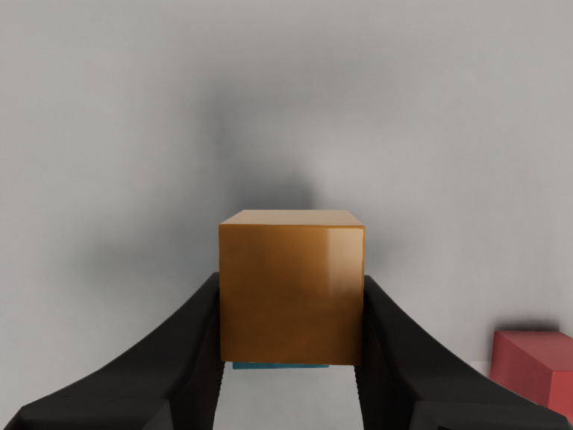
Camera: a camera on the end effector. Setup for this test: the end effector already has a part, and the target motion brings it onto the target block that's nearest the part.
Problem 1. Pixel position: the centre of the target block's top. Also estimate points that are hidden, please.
(282, 323)
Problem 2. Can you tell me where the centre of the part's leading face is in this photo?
(294, 260)
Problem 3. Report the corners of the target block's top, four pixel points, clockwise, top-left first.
(232, 274), (334, 274), (330, 369), (231, 371)
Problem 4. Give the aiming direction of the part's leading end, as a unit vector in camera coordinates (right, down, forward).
[0.05, -0.12, 0.99]
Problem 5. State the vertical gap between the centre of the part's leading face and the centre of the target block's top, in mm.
3.6
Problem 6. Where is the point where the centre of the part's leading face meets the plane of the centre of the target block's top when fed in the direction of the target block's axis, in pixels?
(293, 258)
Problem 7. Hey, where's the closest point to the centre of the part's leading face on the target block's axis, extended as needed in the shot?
(283, 326)
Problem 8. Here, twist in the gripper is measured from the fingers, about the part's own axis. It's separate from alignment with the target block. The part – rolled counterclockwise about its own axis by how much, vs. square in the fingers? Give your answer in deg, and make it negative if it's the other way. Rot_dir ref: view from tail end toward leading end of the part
1.2
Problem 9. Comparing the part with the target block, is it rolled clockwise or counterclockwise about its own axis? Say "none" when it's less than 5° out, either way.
none
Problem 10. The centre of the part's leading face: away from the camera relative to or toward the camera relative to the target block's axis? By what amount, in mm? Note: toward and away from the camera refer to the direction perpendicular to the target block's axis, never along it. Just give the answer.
24.6 mm toward
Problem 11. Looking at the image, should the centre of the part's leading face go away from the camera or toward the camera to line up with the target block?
away
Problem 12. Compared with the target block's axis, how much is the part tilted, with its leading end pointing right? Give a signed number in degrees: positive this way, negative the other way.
7.4
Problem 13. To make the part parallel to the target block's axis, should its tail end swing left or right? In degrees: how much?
7.4° right
